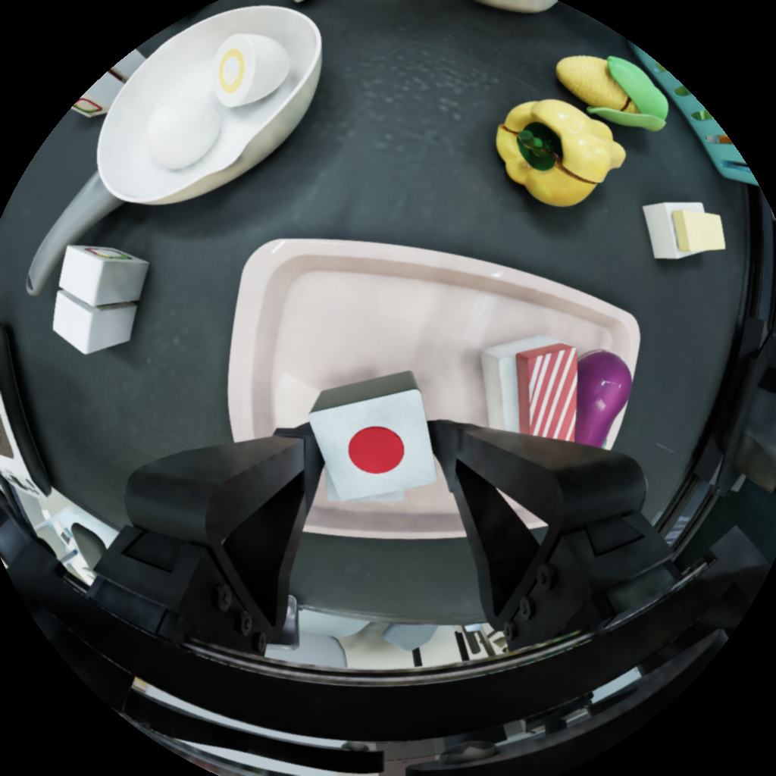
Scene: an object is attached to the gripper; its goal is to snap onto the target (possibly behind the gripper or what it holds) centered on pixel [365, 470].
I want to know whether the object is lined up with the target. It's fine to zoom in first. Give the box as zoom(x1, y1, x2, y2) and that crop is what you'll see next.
zoom(170, 210, 530, 570)
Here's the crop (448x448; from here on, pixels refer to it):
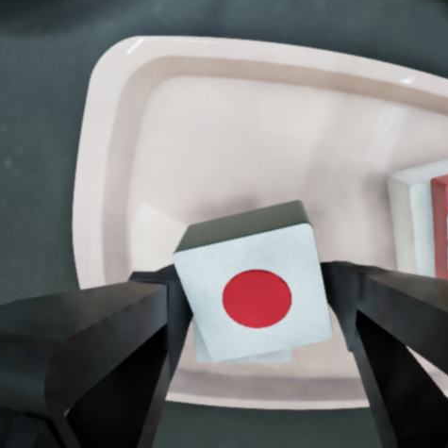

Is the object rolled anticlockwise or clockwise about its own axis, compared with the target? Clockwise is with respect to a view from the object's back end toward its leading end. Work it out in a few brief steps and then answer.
Across its leading end, its midline runs from (202, 277) to (313, 252)
Matched to the target, that would run from (200, 263) to (314, 266)
So it's rolled about 16° anticlockwise
Answer: Anticlockwise

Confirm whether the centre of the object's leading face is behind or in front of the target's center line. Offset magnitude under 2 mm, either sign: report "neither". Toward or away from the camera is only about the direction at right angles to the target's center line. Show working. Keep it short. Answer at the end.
Leading end at (257, 265), target at (244, 324)
Gap along the axis ≈ 2.8 mm
Pushed straight on, it lands at (257, 261)
Its miss has a component of 62.0 px toward the viewer
Scale that way ≈ 2.55 px/mm
Offset = 62.0 / 2.55 = 24.3 mm
Answer: In front

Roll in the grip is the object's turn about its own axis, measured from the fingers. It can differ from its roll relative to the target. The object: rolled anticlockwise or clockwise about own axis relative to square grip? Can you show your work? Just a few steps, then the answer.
Across its leading end, its midline runs from (202, 277) to (313, 252)
Square in the fingers, that would run from (200, 265) to (314, 264)
So it's rolled about 13° anticlockwise
Answer: Anticlockwise

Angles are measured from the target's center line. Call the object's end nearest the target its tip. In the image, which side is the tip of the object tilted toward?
Right

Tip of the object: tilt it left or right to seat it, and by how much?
Left by 3°

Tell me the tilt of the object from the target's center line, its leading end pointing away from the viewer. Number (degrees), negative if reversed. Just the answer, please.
-1

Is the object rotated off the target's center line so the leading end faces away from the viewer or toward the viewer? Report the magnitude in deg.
Toward, 1°

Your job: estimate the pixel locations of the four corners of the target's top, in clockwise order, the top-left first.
(188, 277), (299, 277), (292, 363), (195, 363)

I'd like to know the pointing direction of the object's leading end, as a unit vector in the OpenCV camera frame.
[-0.03, -0.33, 0.94]

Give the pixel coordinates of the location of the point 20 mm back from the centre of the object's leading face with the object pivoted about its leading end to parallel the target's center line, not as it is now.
(260, 296)

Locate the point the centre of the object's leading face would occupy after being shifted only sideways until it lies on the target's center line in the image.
(244, 328)
